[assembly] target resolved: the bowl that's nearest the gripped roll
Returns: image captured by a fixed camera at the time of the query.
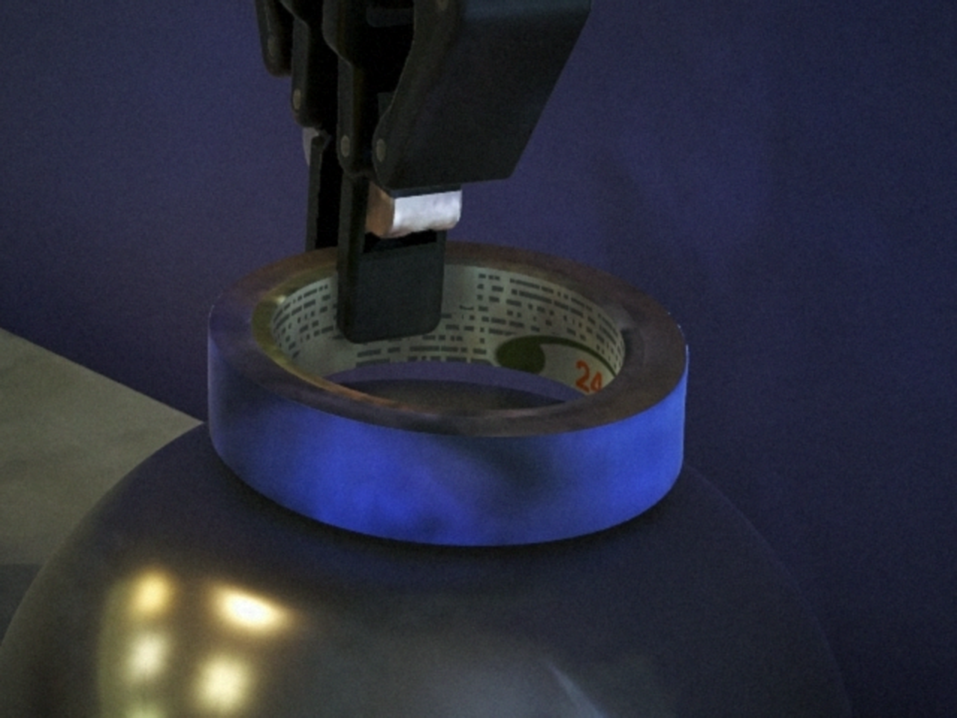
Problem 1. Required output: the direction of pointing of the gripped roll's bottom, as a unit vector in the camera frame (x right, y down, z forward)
[-0.06, 0.91, 0.41]
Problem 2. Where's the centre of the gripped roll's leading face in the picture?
(447, 434)
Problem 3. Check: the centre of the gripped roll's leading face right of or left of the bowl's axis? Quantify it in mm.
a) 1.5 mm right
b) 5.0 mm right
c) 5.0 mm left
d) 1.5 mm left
a
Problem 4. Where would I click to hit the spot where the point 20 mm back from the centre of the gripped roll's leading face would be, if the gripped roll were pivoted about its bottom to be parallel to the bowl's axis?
(452, 344)
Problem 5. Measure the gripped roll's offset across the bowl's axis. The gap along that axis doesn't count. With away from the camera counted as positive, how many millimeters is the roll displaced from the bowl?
13.4 mm
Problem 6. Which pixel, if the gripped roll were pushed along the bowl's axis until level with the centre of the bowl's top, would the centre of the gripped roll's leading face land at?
(447, 441)
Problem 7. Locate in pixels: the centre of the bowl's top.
(438, 470)
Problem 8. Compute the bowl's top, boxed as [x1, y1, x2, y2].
[217, 378, 660, 577]
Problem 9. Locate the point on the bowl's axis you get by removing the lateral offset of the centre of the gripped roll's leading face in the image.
(438, 463)
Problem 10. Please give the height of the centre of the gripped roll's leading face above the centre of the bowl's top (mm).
1.5 mm
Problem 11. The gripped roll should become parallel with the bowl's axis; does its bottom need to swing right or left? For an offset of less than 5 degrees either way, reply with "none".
none
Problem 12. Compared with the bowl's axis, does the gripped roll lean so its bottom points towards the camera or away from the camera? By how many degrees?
0 degrees
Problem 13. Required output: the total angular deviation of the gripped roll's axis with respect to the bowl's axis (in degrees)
0 degrees
